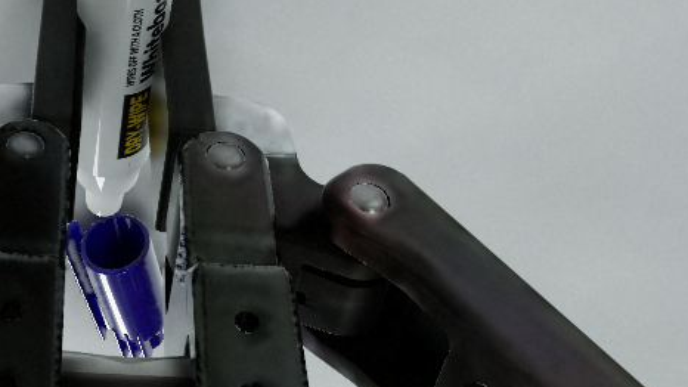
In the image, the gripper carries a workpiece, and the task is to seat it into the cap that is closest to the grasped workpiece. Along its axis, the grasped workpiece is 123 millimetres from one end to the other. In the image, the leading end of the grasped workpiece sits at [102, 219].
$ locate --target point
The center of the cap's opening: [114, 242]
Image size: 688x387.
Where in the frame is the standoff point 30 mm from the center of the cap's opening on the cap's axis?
[85, 155]

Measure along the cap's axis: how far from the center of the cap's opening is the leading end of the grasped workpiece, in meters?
0.013 m

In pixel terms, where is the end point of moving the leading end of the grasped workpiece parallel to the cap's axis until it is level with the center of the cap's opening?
[114, 254]

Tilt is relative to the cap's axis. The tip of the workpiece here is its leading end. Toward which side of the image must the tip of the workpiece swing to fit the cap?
Right

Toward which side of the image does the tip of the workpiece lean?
Left

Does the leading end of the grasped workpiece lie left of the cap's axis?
Yes

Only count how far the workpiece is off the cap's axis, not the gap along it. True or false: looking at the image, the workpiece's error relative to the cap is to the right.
False

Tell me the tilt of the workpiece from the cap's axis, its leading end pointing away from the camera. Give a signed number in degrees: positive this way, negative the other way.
11

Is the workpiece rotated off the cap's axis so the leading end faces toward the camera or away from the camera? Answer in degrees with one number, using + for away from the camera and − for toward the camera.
11

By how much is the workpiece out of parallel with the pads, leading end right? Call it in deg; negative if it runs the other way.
1

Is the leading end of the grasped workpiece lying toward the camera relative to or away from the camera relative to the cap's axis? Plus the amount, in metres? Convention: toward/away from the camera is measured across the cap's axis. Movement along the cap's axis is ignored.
Toward, 0.003 m

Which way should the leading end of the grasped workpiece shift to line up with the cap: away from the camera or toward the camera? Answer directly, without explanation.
Away
